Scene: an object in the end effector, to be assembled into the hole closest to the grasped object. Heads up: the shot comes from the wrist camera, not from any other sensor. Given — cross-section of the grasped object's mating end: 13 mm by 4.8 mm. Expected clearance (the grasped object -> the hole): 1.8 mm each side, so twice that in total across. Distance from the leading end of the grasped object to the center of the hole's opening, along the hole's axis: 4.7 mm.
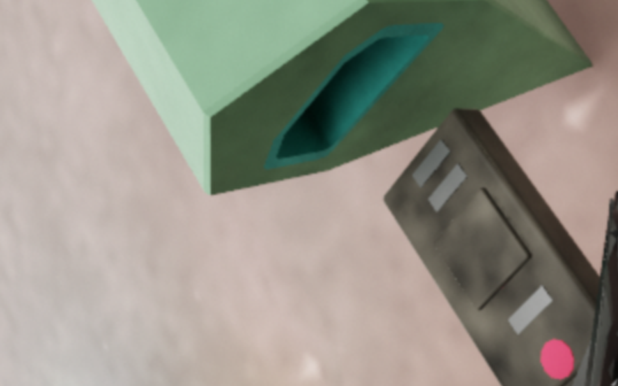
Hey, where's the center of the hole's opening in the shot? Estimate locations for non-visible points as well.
(345, 99)
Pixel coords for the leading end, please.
(428, 153)
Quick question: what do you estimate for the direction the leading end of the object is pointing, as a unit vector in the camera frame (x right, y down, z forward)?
[-0.52, -0.76, 0.39]
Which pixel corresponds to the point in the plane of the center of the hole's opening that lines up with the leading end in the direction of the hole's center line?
(402, 114)
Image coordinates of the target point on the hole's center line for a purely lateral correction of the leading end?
(373, 143)
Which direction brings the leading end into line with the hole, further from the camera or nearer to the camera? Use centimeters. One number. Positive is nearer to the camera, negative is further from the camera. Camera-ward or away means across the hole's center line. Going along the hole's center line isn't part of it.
1.14
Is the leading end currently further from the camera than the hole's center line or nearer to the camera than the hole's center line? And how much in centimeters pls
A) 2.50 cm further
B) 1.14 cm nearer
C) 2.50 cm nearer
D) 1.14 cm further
D
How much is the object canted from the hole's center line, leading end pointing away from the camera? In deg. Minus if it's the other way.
11
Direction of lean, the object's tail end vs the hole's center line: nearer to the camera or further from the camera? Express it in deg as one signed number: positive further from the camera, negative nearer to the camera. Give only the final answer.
-11
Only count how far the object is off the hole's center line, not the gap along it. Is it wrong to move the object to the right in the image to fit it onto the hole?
Yes
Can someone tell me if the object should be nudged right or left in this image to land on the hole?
It should be nudged left.
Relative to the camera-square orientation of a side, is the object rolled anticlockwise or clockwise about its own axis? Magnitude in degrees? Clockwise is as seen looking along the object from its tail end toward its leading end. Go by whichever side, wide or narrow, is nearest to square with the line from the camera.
Anticlockwise, 34°
